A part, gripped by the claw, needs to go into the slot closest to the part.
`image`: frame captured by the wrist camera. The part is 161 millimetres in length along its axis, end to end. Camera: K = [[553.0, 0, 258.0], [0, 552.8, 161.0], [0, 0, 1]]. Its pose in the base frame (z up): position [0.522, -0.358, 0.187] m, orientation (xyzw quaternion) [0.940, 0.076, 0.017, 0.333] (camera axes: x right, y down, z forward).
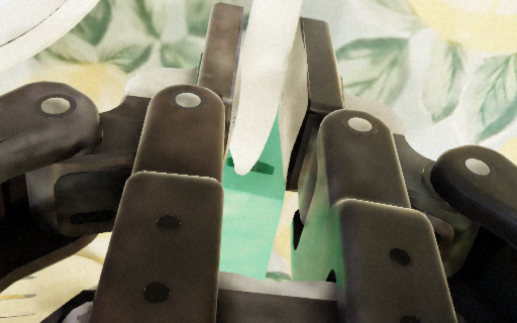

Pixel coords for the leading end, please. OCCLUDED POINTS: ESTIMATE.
(241, 171)
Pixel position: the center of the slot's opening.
(250, 164)
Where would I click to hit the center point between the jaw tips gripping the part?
(263, 54)
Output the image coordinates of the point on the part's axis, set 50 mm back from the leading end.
(270, 21)
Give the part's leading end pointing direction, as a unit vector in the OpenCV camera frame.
[-0.15, 0.68, 0.72]
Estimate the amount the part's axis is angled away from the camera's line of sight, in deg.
42 degrees
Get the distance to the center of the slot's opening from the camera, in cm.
16.6 cm
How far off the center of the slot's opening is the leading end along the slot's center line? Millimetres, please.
3 mm
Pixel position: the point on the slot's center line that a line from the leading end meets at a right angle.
(252, 156)
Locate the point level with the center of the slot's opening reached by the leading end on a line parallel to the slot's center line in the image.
(240, 179)
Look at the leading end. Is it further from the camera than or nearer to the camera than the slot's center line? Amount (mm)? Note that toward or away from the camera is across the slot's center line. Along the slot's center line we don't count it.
Nearer, 8 mm
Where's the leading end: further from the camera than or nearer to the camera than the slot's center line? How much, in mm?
Nearer, 8 mm
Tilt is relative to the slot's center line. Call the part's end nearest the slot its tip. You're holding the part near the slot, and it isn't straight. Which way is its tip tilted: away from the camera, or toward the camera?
away
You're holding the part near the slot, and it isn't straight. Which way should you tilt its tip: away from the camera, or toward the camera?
toward
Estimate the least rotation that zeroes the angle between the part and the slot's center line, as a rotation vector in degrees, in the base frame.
[-8, 0, 0]
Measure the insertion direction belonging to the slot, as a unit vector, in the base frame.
[0.00, -1.00, 0.00]
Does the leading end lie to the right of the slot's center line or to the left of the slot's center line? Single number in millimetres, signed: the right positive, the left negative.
-2
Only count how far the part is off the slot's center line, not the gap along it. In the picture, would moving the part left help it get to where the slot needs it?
No
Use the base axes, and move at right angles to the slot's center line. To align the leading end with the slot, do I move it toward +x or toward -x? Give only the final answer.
+x
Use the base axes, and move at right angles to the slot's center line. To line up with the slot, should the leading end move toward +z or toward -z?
-z
